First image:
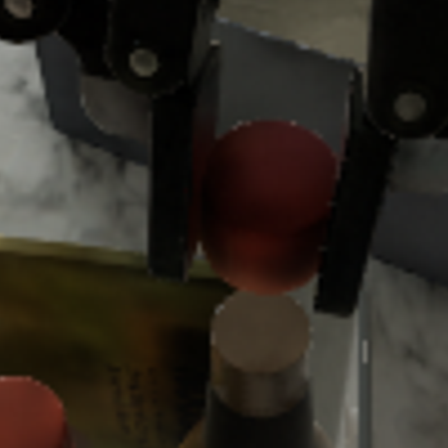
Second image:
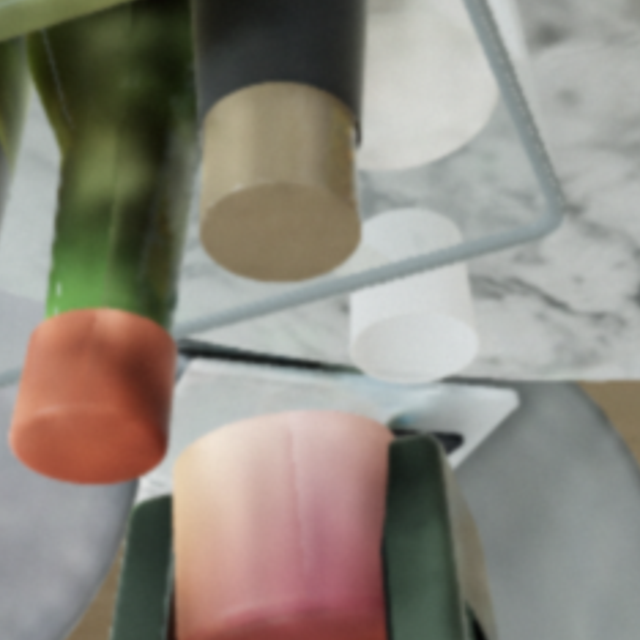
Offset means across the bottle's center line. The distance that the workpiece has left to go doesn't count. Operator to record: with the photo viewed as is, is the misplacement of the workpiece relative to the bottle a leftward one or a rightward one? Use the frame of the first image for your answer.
Rightward

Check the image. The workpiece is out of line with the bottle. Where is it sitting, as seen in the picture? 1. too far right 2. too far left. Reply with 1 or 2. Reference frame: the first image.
1

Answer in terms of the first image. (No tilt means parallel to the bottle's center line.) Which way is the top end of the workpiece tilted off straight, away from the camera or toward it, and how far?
Toward the camera, 7.0 degrees

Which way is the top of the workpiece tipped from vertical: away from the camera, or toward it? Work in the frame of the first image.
toward

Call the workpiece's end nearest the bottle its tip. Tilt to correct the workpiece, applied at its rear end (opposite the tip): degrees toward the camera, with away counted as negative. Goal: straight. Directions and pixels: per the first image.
-7.0°

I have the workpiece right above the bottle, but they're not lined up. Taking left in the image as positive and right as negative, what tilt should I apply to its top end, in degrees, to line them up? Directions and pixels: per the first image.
3.5°

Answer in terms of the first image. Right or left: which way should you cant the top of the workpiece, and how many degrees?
Left, 3.5 degrees
